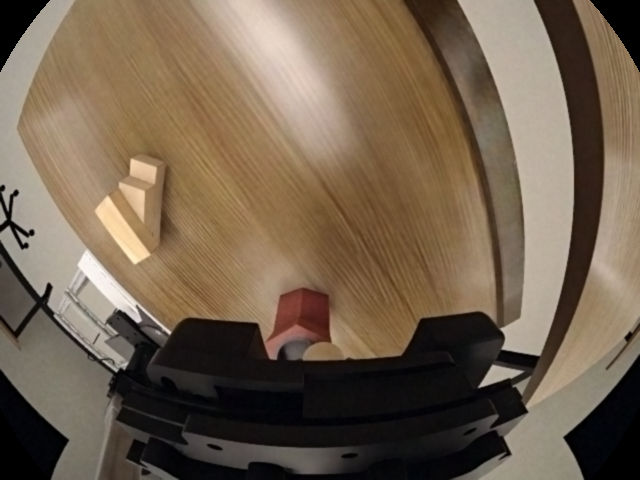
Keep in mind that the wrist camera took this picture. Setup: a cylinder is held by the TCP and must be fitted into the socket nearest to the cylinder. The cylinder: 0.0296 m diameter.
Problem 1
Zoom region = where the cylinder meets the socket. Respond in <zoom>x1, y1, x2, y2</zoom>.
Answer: <zoom>240, 270, 380, 410</zoom>
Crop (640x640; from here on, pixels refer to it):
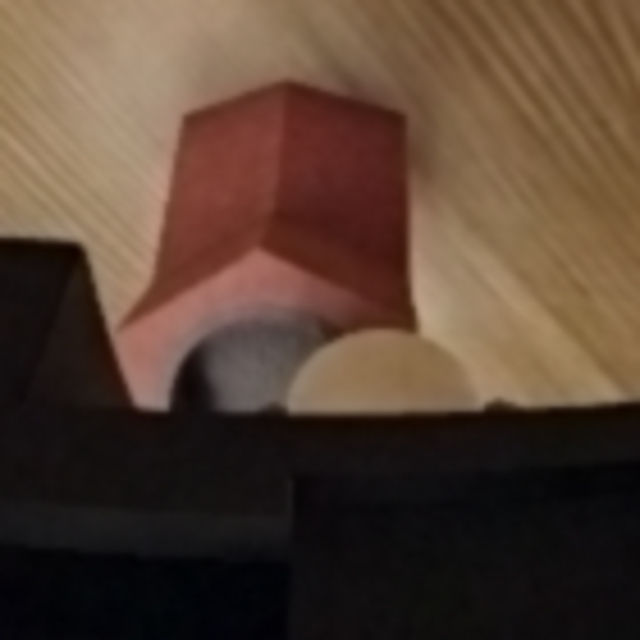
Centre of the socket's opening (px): x=270, y=413
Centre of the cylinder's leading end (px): x=383, y=414
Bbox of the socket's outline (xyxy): [169, 317, 371, 503]
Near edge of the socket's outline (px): x=275, y=317
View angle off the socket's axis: 20°
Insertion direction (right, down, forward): [-0.01, 0.14, 0.99]
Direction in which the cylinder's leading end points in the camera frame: [-0.02, 0.00, 1.00]
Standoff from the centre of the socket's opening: 12.5 mm
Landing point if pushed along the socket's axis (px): x=381, y=388

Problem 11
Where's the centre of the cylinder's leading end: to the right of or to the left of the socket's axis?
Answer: Right

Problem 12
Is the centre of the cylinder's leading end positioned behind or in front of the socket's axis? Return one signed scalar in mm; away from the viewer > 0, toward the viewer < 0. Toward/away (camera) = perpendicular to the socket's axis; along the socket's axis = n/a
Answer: -5.6
